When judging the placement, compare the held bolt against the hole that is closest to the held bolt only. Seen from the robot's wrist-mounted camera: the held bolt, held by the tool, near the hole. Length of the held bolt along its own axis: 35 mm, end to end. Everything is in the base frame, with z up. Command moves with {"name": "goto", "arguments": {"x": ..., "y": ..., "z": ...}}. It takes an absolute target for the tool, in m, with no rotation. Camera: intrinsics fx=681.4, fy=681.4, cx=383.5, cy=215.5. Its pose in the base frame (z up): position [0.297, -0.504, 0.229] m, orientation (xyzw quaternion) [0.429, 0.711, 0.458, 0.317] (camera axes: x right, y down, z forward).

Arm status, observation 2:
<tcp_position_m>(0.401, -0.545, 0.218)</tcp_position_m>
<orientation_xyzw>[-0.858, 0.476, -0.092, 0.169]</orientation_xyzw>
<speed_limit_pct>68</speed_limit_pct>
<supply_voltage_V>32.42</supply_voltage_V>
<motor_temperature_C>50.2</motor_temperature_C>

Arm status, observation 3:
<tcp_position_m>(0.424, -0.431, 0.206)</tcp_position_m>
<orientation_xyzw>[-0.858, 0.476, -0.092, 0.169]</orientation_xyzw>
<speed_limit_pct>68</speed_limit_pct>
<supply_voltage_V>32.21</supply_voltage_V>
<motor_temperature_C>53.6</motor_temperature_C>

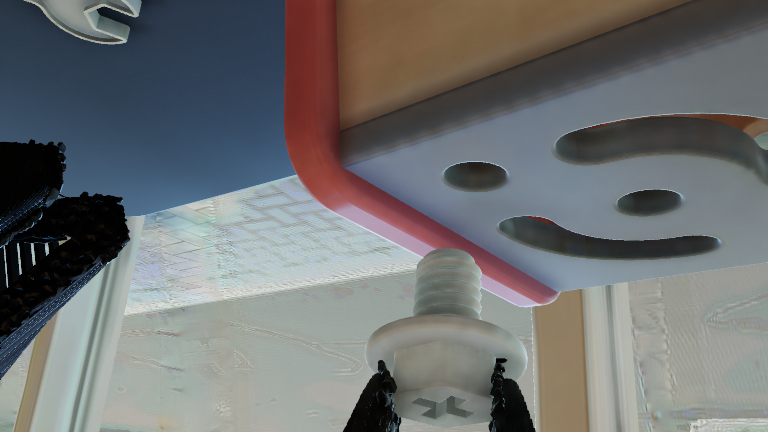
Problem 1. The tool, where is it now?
(0.424, -0.431, 0.206)
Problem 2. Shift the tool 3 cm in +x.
{"name": "goto", "arguments": {"x": 0.454, "y": -0.431, "z": 0.206}}
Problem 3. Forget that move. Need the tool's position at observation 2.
(0.401, -0.545, 0.218)
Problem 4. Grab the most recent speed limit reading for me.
68%
